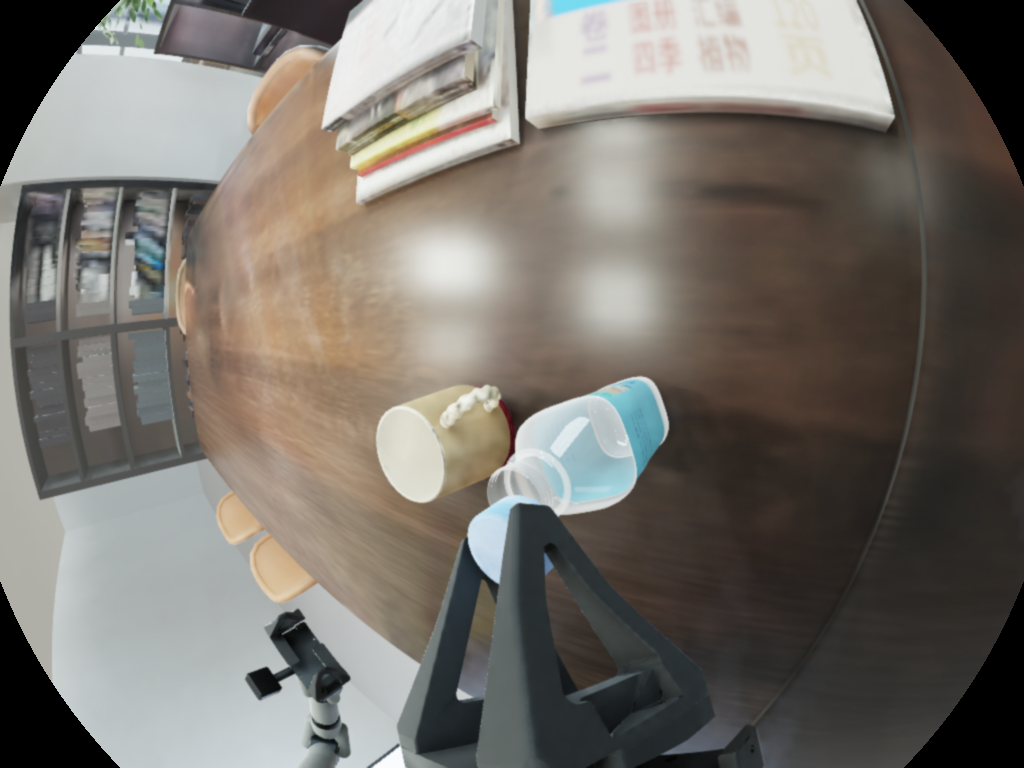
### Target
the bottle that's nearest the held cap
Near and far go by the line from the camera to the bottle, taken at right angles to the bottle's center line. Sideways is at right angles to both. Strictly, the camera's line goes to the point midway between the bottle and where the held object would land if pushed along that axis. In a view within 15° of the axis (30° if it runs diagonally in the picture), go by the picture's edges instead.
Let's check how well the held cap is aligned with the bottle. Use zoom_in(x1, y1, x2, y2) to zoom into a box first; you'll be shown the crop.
zoom_in(430, 400, 610, 580)
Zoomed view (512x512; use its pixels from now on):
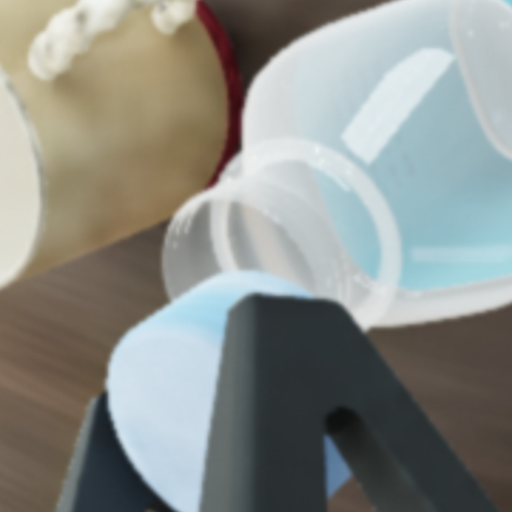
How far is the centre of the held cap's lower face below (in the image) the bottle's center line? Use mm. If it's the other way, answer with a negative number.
13
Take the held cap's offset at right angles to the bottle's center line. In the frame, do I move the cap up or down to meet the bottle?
up
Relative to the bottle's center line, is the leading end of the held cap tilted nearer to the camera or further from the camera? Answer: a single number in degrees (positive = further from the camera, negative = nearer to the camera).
-4
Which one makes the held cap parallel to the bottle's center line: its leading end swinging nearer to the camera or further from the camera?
further
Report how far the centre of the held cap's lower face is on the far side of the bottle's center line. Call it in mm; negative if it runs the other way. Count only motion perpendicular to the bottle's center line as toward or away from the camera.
-4
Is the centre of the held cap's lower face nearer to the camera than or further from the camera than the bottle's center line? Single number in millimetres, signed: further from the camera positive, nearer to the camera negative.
-4
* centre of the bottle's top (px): (239, 285)
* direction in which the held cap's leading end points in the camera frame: [0.59, -0.18, 0.79]
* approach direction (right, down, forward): [0.56, -0.14, 0.82]
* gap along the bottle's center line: 9 mm
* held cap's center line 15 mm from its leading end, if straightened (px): (207, 434)
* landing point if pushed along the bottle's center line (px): (313, 347)
